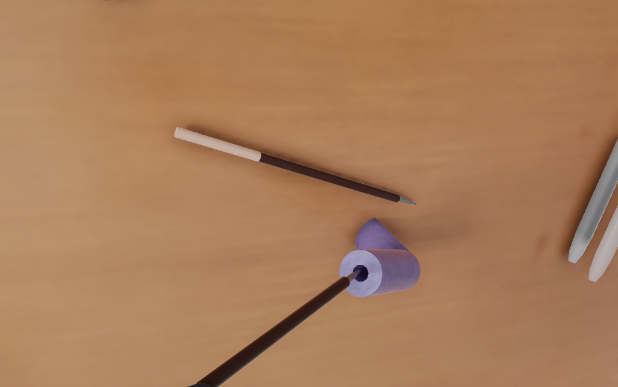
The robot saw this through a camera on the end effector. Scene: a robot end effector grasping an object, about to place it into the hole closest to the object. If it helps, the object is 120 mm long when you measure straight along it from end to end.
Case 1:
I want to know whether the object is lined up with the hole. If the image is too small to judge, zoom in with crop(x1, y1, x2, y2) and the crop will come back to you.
crop(310, 230, 410, 330)
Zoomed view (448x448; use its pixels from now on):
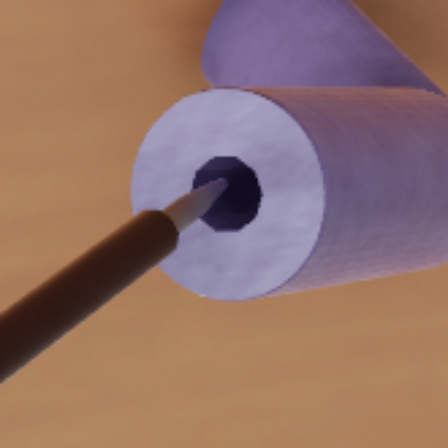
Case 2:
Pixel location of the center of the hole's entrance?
[226, 194]
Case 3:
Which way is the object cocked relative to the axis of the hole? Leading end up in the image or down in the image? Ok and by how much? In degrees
Up, 17°
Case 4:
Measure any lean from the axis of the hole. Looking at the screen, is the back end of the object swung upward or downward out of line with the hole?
downward
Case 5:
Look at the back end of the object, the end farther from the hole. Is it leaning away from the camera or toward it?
Away
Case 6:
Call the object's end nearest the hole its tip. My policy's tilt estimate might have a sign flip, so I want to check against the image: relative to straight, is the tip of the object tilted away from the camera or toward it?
The tip is tilted toward the camera.
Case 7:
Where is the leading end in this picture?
[225, 180]
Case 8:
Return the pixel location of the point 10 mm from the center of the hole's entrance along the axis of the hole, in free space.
[173, 198]
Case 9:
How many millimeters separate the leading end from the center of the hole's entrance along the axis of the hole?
4.0 mm
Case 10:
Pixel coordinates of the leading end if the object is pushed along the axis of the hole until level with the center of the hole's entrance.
[246, 179]
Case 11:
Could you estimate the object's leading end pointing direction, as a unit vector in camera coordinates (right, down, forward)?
[0.51, -0.22, 0.83]
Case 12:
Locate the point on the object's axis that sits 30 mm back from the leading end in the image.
[35, 322]
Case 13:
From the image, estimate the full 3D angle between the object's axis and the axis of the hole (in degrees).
18°
